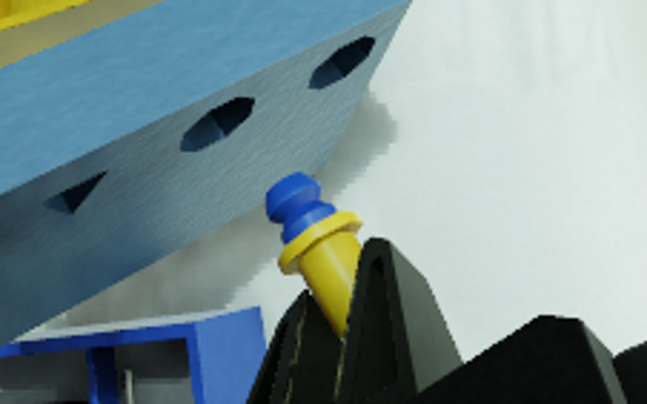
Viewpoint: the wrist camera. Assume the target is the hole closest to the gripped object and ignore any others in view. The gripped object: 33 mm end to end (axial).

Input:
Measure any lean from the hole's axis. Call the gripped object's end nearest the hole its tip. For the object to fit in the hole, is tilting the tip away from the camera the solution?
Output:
No
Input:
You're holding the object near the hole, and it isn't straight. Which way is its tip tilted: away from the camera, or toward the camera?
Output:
away
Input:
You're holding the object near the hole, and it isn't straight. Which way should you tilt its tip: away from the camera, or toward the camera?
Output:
toward
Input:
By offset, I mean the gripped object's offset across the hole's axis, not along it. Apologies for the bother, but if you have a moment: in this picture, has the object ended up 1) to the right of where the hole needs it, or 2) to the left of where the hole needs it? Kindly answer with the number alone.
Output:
1
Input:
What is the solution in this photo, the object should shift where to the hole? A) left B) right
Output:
A
